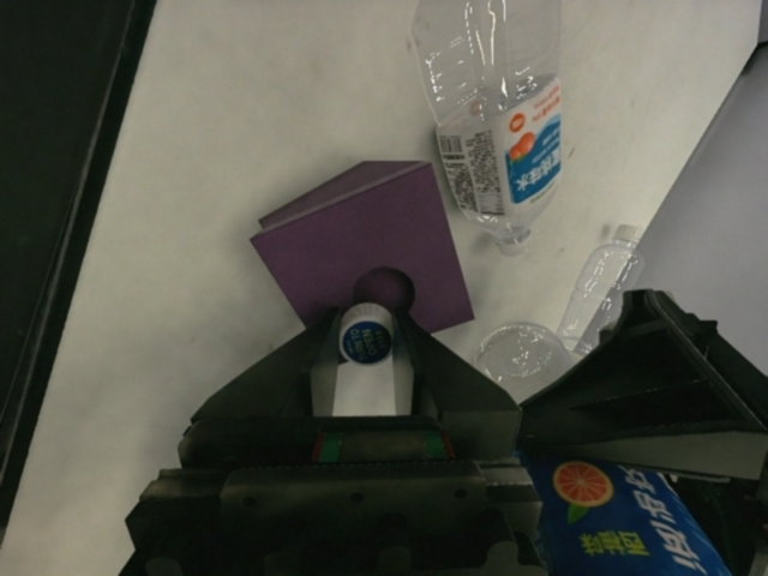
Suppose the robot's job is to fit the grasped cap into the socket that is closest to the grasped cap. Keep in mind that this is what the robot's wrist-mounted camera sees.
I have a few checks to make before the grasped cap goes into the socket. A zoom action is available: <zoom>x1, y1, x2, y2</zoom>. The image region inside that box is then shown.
<zoom>270, 180, 460, 370</zoom>
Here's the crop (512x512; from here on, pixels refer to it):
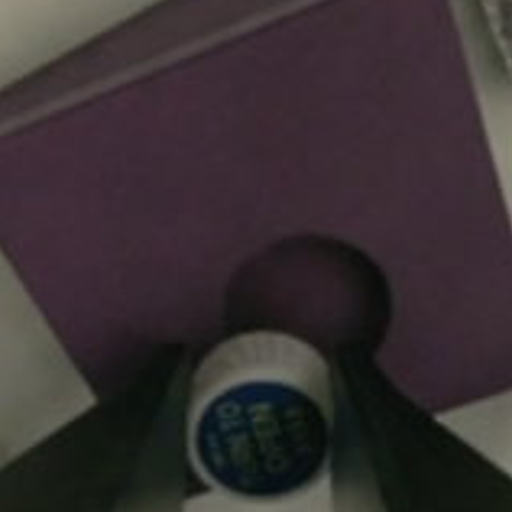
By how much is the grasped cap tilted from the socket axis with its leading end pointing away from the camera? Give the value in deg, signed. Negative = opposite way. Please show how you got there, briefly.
If it were straight, the grasped cap would be seen about 35° from end-on
It's seen about 29° from end-on
Its tail end leans 35 - 29 = 6° towards the camera, so its leading end points away from the camera
Answer: 6
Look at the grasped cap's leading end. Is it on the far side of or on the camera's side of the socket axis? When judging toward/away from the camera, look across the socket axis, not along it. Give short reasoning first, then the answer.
Leading end at [263, 398], socket at [307, 314]
Gap along the axis ≈ 4.1 mm
Pushed straight in, it lands at [263, 387]
Its miss has a component of 71.6 px away from the camera
Scale that way ≈ 4.16 px/mm
Offset = 71.6 / 4.16 = 17.2 mm
Answer: far side
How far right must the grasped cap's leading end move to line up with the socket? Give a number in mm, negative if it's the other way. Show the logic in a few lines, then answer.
Leading end at [263, 398], socket at [307, 314]
Gap along the axis ≈ 4.1 mm
Pushed straight in, it lands at [263, 387]
Its miss has a component of 45.6 px left
Scale that way ≈ 4.86 px/mm
Offset = 45.6 / 4.86 = 9.4 mm
Answer: 9.4
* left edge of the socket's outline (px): [221, 317]
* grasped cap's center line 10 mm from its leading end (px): [263, 423]
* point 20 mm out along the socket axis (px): [312, 368]
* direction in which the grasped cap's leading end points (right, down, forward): [-0.05, -0.35, 0.93]
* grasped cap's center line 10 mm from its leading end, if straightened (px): [263, 428]
